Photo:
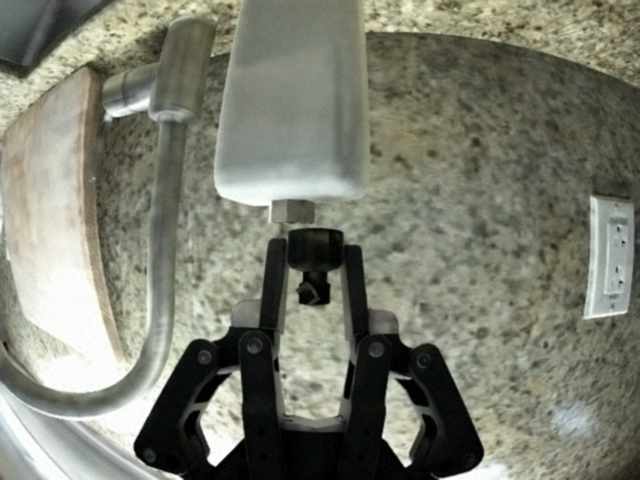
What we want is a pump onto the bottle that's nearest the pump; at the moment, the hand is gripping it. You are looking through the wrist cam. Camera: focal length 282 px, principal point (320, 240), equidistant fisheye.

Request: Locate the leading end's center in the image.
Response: (316, 231)

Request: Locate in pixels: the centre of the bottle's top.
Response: (291, 222)

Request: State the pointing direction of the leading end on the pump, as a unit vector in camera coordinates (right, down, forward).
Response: [0.03, -1.00, 0.10]

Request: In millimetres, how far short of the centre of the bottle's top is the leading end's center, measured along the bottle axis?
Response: 3.6 mm

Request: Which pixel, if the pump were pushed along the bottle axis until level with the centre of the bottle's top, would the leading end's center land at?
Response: (316, 223)

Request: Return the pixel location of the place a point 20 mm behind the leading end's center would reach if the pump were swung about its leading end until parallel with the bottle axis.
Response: (314, 279)

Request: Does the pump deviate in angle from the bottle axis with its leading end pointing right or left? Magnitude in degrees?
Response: 0 degrees

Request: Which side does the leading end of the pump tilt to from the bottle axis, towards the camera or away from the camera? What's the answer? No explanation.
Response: away

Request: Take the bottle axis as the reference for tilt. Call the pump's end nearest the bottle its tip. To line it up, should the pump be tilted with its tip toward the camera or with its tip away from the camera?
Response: Tilt it 7° with its tip toward the camera.

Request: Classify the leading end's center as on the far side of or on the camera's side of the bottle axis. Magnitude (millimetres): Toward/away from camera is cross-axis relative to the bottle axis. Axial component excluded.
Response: Hard to tell from this view: probably between 26.0 mm to the camera's side and 4.0 mm to the far side. A closer look or another angle would help.

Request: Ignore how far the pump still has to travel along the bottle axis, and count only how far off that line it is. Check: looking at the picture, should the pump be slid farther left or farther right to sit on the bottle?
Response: Farther left

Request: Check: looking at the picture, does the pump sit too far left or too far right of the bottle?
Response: Too far right
